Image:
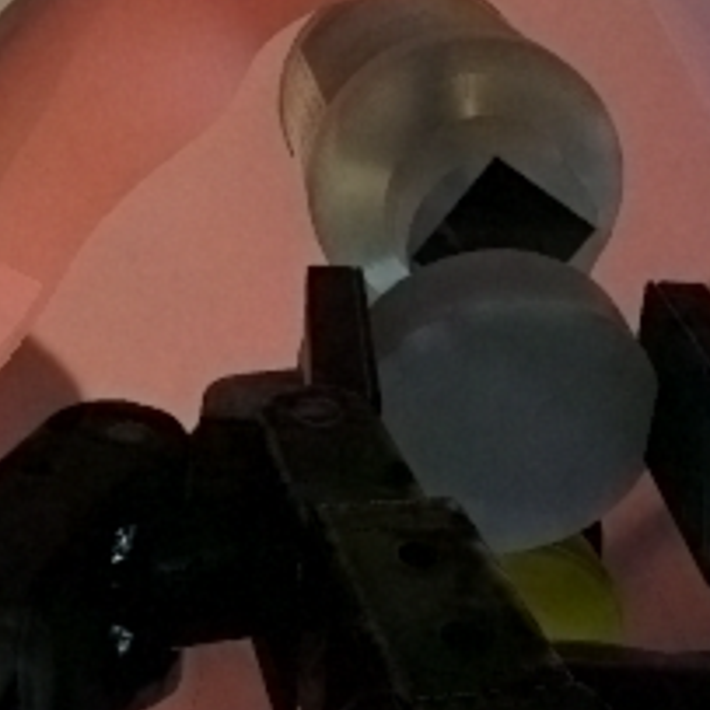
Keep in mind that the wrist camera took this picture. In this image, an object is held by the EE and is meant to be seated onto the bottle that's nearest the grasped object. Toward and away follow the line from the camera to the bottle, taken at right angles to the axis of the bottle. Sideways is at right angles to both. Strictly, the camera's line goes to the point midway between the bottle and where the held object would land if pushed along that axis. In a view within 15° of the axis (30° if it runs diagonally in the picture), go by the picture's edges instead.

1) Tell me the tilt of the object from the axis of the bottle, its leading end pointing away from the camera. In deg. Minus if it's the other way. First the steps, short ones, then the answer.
Leading end at (485, 378)
10 mm back along its center line: (501, 422)
If it were straight, that would be at (504, 416)
The difference has a component of 5.1 px farther from the camera
At about 6.91 px/mm, that's 5.1 / 6.91 = 0.7 mm
Its tail end leans asin(0.7 / 10) = 4° that way, so its leading end points closer to the camera
Answer: -4

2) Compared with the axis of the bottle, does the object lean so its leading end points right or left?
right

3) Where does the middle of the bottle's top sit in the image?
(503, 243)

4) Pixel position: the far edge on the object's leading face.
(547, 478)

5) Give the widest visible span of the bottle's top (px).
198 px

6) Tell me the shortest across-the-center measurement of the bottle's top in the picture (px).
174 px

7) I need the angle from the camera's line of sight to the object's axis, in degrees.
36 degrees

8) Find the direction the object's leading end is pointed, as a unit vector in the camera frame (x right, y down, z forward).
[0.00, -0.43, 0.90]

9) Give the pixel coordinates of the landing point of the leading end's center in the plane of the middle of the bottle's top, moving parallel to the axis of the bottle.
(432, 276)
